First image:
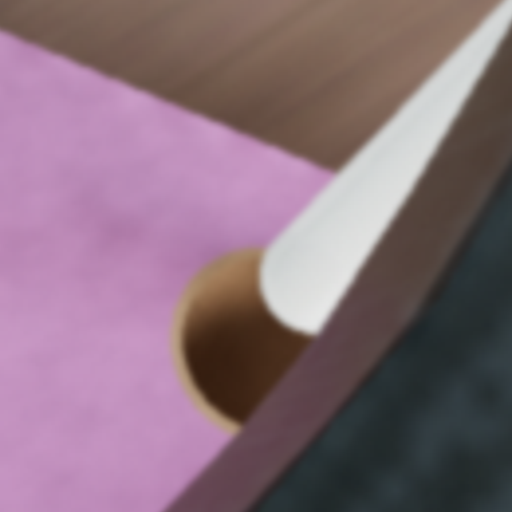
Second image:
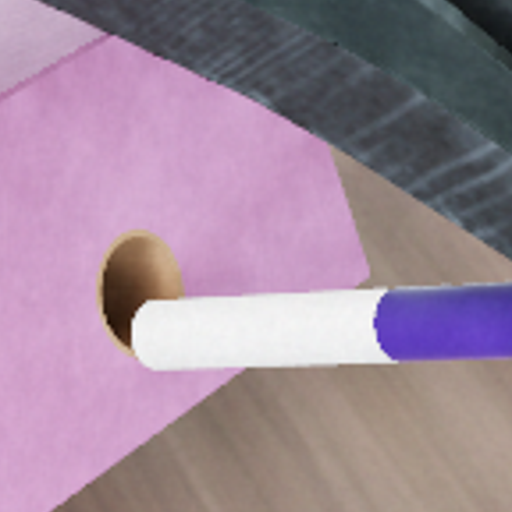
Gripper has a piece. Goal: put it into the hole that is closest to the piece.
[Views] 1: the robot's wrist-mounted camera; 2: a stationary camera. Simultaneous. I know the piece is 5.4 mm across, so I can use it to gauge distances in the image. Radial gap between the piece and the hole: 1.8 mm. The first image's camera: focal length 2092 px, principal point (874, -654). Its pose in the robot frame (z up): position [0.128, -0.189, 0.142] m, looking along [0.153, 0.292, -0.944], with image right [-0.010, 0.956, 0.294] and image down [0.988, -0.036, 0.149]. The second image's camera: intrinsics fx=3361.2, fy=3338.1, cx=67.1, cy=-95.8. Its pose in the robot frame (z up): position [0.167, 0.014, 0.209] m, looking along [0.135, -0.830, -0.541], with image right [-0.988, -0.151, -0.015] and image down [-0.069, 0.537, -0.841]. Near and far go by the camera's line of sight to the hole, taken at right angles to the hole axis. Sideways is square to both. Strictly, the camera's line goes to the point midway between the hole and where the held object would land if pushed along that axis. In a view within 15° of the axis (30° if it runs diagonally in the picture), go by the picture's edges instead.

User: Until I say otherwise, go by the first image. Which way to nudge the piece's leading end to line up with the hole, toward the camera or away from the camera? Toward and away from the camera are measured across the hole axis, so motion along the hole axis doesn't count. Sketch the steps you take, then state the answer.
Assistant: The first image: leading end at (308, 280), hole at (270, 342)
The second image: leading end at (157, 335), hole at (140, 293)
Let g be the gap along the axis, d the offset away from the first image's camera, and s the offset to the right in the first image
s ≈ -0.3 mm
In the first image it looks 3.3 mm out along the axis: 0.57 g + 0.82 d = 3.3
In the second image it looks 1.1 mm out along the axis: 0.74 g + 0.06 d - 0.68 s = 1.1
Solving: g = 0.9 mm, d = 3.4 mm
Answer: toward

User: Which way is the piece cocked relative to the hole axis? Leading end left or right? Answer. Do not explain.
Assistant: left
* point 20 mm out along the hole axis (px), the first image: (439, 118)
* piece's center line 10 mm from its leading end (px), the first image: (402, 186)
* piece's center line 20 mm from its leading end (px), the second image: (340, 327)
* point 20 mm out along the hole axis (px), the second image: (338, 282)
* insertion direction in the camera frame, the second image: [-0.72, 0.12, 0.68]
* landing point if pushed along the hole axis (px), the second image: (148, 335)
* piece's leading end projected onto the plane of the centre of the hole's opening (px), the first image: (301, 290)
